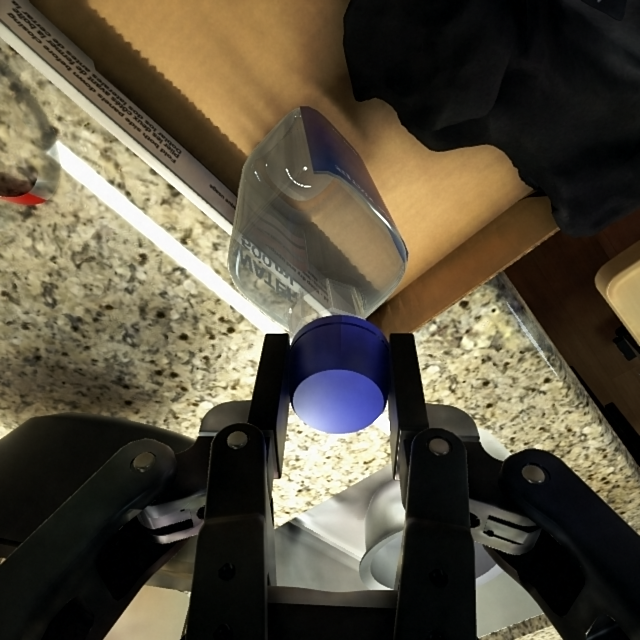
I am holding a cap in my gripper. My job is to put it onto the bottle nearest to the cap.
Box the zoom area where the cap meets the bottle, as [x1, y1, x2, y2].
[260, 260, 430, 430]
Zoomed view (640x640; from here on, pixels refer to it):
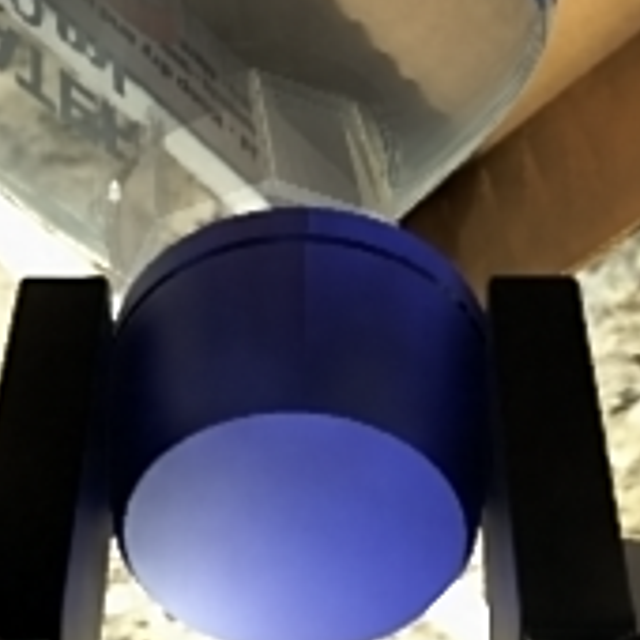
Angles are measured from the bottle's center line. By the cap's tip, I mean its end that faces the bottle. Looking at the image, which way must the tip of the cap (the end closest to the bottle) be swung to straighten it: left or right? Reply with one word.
left
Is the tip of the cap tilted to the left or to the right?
The tip is tilted to the right.
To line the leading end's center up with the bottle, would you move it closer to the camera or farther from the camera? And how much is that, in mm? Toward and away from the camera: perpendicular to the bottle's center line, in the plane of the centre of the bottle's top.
Closer, 2.2 mm
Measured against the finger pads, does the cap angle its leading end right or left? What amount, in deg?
Right, 1 degree
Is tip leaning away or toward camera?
away
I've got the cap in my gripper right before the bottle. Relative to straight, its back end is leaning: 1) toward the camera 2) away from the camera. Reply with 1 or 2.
1
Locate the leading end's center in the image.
[299, 354]
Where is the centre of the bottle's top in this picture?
[265, 306]
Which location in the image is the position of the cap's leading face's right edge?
[492, 340]
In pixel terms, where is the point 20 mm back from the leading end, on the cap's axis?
[293, 526]
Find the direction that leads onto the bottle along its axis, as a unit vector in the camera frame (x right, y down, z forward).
[-0.08, -0.59, 0.80]
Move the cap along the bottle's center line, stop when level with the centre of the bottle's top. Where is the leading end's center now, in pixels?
[294, 322]
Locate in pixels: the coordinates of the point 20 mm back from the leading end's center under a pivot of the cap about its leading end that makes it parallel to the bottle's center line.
[329, 529]
